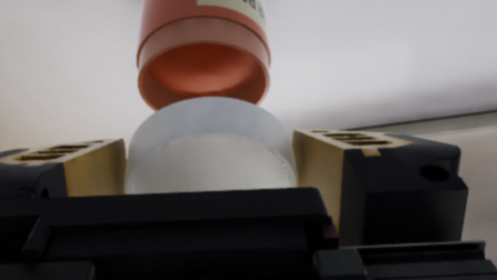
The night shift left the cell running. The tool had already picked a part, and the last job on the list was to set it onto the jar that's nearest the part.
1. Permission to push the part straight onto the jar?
Not yet. Tilt the part's back end 9.8 deg away from the viewer, pivoting on its leading end. Shift the part 2.1 mm to the left. Then guide it straight on.
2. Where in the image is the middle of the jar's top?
(204, 86)
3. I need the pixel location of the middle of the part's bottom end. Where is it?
(211, 156)
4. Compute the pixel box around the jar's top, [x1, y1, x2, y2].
[137, 40, 270, 124]
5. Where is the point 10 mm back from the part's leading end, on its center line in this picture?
(211, 180)
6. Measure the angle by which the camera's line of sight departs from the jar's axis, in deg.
50.5 deg
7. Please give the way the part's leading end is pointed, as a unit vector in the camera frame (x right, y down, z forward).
[-0.07, -0.63, 0.77]
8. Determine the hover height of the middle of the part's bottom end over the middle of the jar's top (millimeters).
30.1 mm
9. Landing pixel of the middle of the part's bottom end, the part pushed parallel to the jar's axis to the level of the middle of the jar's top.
(210, 86)
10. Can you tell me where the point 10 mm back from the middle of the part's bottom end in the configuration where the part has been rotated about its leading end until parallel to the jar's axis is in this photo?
(211, 183)
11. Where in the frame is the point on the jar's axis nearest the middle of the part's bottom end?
(205, 156)
